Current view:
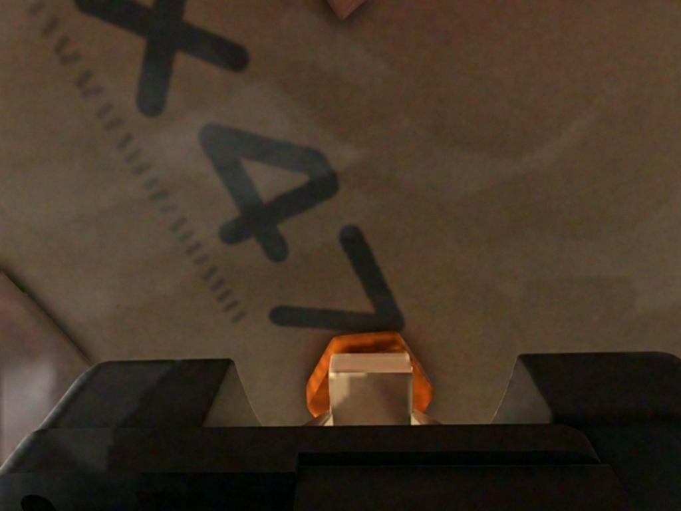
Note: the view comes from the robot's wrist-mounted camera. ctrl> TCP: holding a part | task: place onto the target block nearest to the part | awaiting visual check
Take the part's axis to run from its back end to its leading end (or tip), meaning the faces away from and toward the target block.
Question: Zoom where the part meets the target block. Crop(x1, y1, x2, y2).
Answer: crop(190, 241, 460, 511)
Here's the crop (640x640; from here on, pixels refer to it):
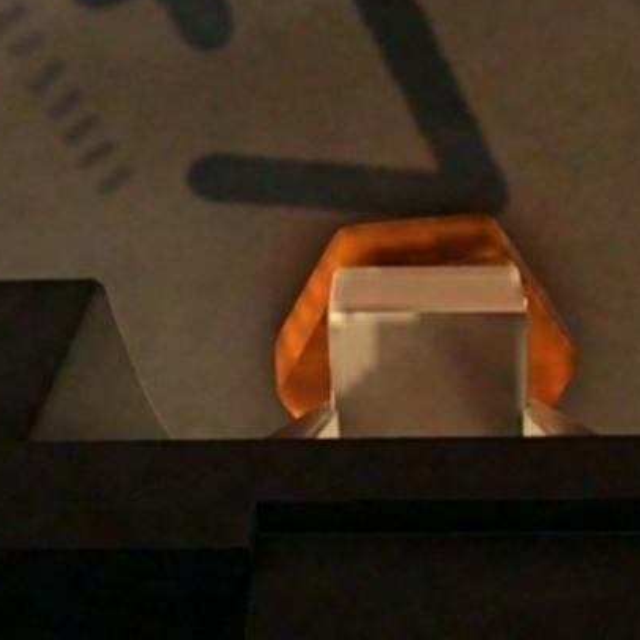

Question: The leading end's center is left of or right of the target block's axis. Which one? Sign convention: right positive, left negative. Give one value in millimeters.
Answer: -2.3

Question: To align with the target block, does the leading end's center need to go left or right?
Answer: Right

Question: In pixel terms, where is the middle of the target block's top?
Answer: (431, 379)

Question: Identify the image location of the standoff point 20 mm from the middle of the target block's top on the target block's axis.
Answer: (454, 464)

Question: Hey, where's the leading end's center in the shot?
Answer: (429, 425)

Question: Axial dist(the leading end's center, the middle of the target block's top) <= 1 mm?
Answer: No

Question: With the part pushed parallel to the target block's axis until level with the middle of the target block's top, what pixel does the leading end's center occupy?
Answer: (418, 380)

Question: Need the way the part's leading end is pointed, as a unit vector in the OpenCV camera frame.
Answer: [0.05, -0.23, 0.97]

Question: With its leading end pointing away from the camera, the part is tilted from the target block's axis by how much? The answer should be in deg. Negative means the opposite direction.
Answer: 8

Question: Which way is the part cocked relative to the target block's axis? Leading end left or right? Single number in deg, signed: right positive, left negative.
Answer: 7

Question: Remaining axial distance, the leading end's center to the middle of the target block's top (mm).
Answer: 11.2 mm

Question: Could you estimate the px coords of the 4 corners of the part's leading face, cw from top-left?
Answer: (334, 264), (518, 262), (518, 575), (348, 574)
